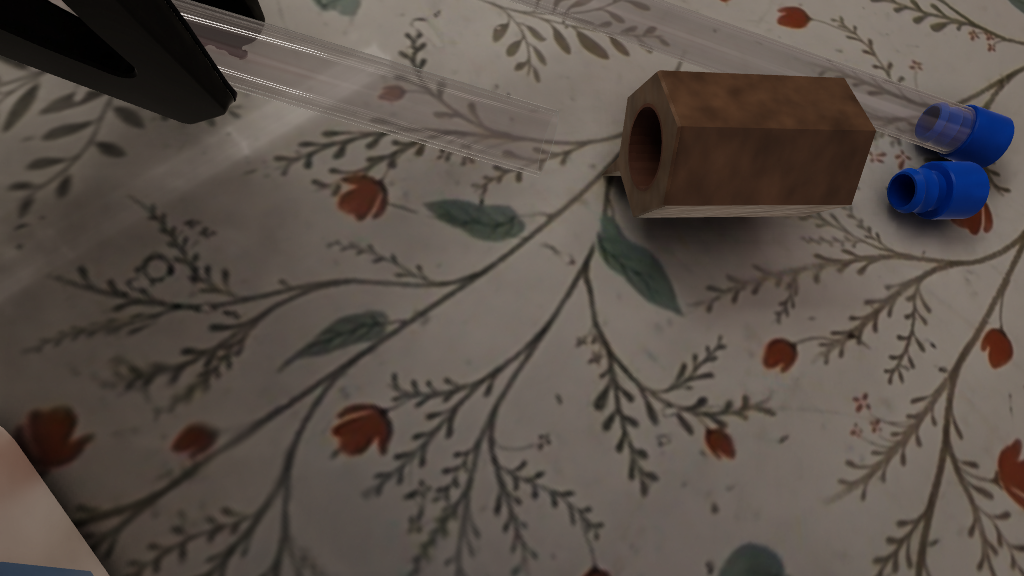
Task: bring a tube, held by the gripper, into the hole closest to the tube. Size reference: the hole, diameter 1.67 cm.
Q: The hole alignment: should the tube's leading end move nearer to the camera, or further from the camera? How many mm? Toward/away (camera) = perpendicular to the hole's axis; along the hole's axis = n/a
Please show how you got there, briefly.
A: Leading end at [547, 143], hole at [644, 147]
Gap along the axis ≈ 22.0 mm
Pushed straight in, it lands at [651, 145]
Its miss has a component of 6.7 px nearer to the camera
Scale that way ≈ 1.96 px/mm
Offset = 6.7 / 1.96 = 3.4 mm
Answer: 3.4 mm further

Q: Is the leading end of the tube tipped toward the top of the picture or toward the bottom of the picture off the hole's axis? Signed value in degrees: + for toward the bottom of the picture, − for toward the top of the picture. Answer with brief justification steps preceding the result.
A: Leading end at [547, 143]
50 mm back along its center line: [292, 69]
If it were straight, that would be at [282, 139]
The difference has a component of 72.4 px toward the top of the picture
At about 5.65 px/mm, that's 72.4 / 5.65 = 12.8 mm
Its tail end leans asin(12.8 / 50) = 15° that way, so its leading end points toward the bottom of the picture
Answer: 15

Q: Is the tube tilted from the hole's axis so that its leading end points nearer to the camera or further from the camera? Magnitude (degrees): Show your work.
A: If it were straight, the tube would be seen about 75° from end-on
It's seen about 81° from end-on
Its tail end leans 81 - 75 = 6° further from the camera, so its leading end points nearer to the camera
Answer: 6° nearer
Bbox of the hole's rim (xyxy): [629, 106, 661, 188]
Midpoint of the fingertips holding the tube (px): [230, 63]
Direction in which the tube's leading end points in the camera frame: [0.96, 0.24, 0.16]
